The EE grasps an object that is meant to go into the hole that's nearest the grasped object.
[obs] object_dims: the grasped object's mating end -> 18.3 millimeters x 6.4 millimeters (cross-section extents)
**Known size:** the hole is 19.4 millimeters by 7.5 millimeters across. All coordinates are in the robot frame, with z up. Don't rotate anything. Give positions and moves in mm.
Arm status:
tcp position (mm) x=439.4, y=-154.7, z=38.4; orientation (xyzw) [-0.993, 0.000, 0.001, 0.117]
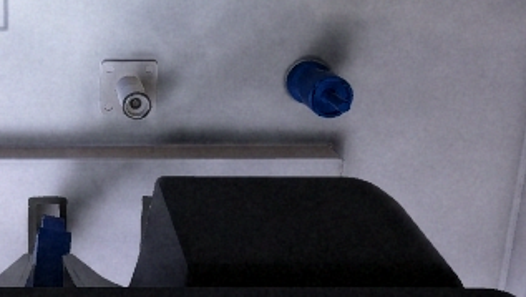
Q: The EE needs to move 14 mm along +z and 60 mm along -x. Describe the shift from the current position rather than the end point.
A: x=-60.0, y=0.0, z=14.0
